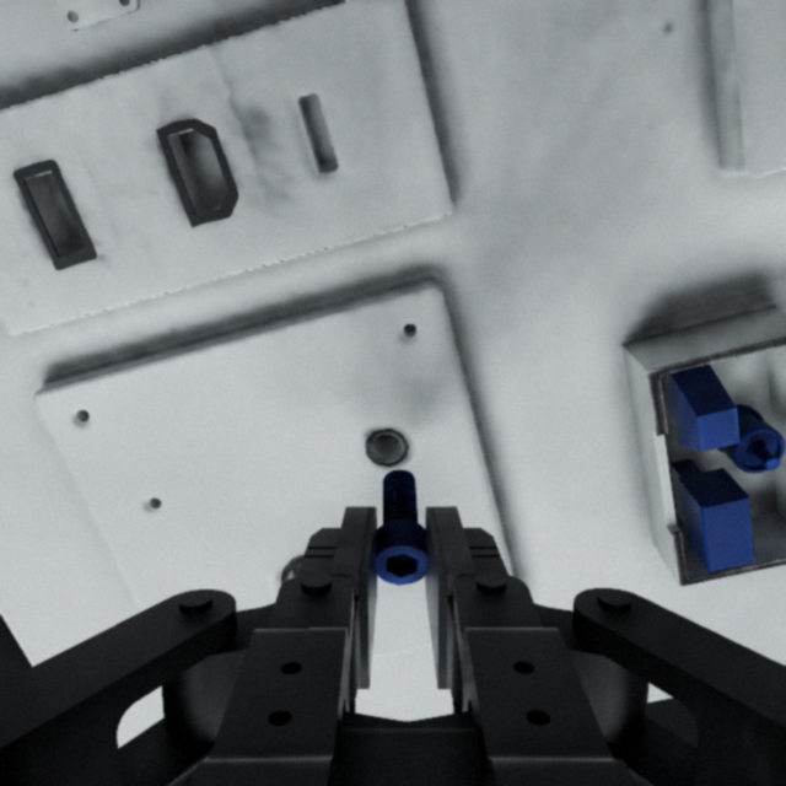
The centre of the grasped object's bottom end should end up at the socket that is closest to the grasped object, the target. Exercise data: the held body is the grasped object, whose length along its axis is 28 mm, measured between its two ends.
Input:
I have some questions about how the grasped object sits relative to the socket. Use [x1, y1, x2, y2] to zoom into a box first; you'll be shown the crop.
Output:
[300, 410, 490, 600]
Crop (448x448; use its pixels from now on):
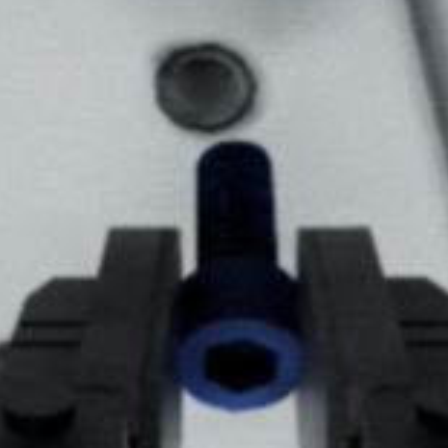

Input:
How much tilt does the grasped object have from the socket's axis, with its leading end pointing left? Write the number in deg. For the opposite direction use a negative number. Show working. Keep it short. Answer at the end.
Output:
Leading end at [234, 165]
20 mm back along its center line: [238, 303]
If it were straight, that would be at [234, 269]
The difference has a component of 4.3 px right
At about 10.43 px/mm, that's 4.3 / 10.43 = 0.4 mm
Its rear end leans asin(0.4 / 20) = 1° that way, so its leading end points left
So: 1

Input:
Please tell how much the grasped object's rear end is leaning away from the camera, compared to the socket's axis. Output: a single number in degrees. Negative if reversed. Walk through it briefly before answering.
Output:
If it were straight, the grasped object would be seen about 29° from end-on
It's seen about 41° from end-on
Its rear end leans 41 - 29 = 12° away from the camera, so its leading end points towards the camera
So: 12

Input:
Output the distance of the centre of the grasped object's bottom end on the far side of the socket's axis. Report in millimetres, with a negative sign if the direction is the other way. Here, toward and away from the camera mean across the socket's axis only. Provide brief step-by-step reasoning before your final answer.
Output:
Leading end at [234, 165], socket at [204, 88]
Gap along the axis ≈ 14.9 mm
Pushed straight in, it lands at [233, 101]
Its miss has a component of 12.5 px away from the camera
Scale that way ≈ 7.77 px/mm
Offset = 12.5 / 7.77 = 1.6 mm
So: 1.6

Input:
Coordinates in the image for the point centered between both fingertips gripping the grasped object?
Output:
[240, 353]

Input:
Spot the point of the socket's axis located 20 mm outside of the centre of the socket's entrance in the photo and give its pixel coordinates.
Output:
[202, 176]

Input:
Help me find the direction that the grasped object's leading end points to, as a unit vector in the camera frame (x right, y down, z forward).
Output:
[-0.02, -0.56, 0.83]
